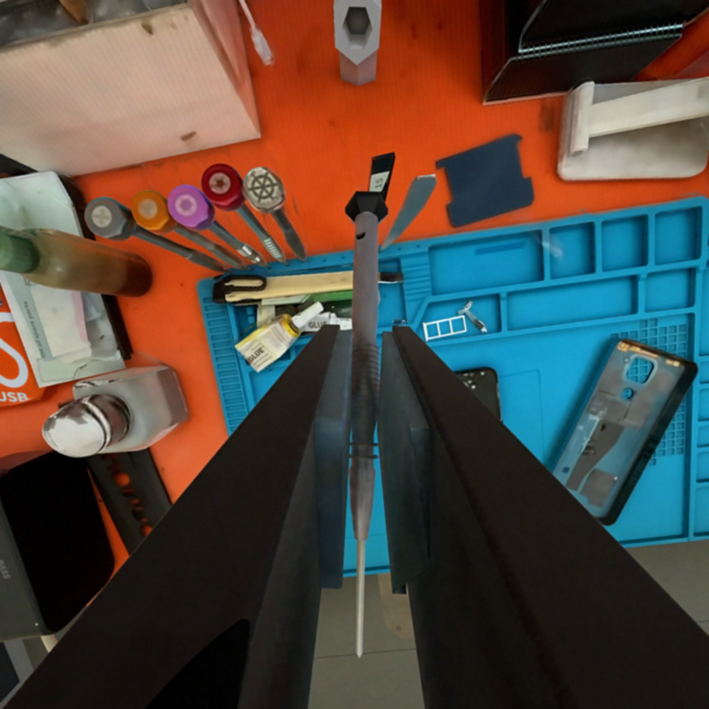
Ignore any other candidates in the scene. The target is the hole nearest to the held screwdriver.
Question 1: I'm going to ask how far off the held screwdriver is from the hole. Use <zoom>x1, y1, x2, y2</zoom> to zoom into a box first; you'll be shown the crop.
<zoom>160, 0, 590, 430</zoom>
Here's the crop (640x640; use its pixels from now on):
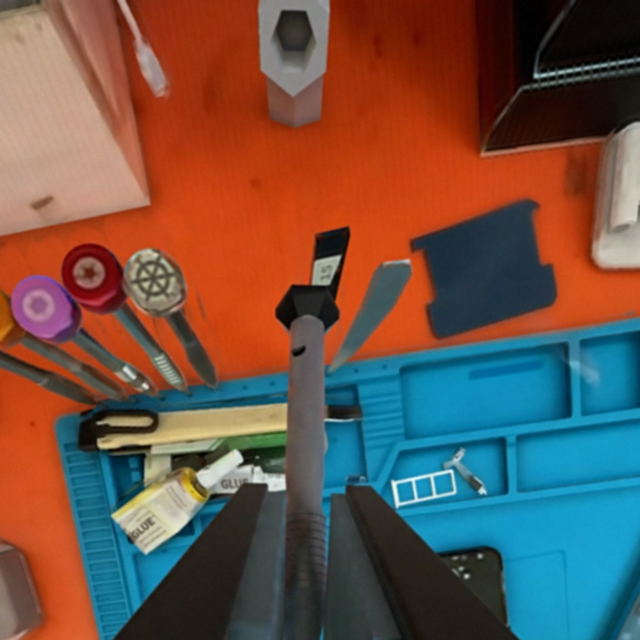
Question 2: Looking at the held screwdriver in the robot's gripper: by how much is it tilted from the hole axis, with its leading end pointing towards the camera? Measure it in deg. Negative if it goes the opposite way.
5
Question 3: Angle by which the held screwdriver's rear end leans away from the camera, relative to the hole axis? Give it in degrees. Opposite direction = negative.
5
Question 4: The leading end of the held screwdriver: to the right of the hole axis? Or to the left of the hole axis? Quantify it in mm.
right, 6.9 mm
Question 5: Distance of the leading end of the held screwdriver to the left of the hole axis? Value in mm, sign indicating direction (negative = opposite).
-6.9
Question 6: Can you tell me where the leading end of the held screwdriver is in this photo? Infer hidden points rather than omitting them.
(307, 306)
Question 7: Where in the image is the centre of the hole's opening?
(293, 43)
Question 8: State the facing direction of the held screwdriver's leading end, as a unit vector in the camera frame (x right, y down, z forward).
[0.03, -0.95, 0.32]
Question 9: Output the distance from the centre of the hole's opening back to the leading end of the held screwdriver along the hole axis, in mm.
145.3 mm
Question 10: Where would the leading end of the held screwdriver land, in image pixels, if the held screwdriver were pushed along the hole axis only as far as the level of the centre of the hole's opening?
(311, 43)
